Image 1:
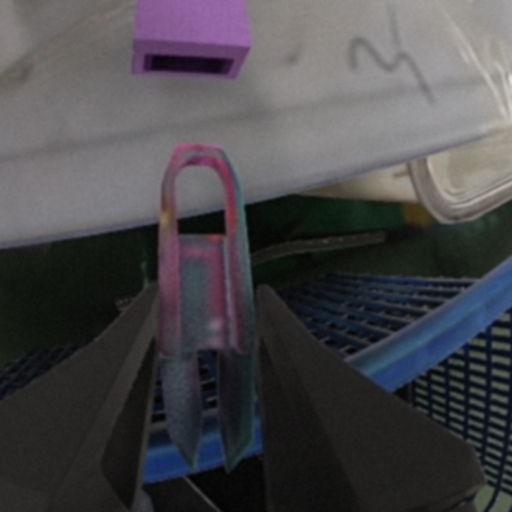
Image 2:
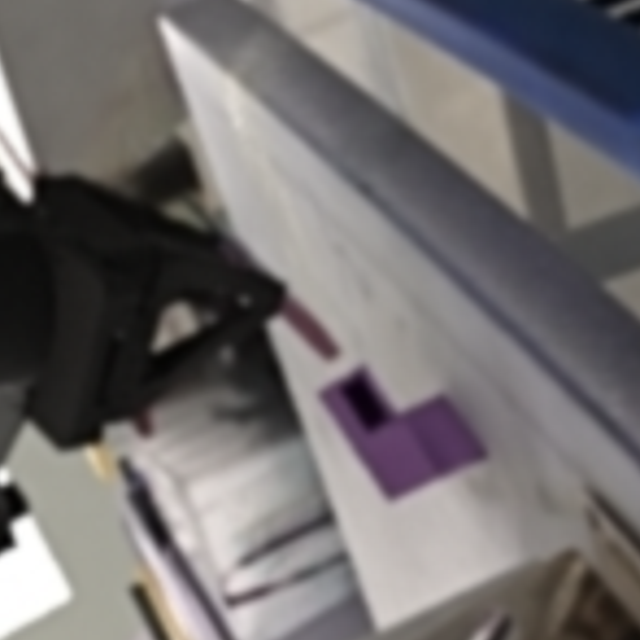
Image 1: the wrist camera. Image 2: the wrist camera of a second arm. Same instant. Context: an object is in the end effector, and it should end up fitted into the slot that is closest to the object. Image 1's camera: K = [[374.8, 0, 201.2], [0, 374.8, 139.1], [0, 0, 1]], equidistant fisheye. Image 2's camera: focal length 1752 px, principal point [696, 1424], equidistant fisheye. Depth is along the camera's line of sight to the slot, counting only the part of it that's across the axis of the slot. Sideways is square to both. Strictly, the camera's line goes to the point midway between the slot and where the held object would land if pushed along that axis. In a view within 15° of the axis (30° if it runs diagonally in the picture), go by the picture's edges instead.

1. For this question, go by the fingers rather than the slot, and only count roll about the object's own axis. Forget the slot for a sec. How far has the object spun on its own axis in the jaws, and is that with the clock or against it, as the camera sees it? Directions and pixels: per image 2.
9 degrees with the clock

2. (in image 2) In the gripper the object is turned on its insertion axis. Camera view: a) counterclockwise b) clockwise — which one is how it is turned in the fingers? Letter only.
b

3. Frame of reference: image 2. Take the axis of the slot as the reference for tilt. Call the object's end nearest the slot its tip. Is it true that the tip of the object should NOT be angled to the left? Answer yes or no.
no

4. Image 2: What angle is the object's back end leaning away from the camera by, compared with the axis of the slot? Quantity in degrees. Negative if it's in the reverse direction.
-2

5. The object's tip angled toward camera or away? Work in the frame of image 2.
away

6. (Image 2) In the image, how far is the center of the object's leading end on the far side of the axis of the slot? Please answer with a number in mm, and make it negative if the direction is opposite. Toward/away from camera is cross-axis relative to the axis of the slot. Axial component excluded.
2.3
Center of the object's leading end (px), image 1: [199, 148]
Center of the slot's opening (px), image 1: [188, 64]
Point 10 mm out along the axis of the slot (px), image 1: [189, 86]
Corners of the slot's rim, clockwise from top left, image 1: [152, 55], [227, 59], [221, 73], [150, 69]
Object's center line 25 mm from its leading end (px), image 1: [202, 217]
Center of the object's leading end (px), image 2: [329, 348]
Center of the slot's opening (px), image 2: [364, 403]
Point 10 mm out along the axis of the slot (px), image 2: [355, 388]
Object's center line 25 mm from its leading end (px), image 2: [297, 316]
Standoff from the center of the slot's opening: 35.0 mm
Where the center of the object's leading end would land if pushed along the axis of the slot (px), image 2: [362, 400]
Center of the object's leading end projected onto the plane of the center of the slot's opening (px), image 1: [194, 64]

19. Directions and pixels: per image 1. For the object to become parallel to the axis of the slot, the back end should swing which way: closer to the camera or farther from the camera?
Farther

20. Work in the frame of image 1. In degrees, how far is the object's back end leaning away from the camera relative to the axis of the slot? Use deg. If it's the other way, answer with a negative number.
-8
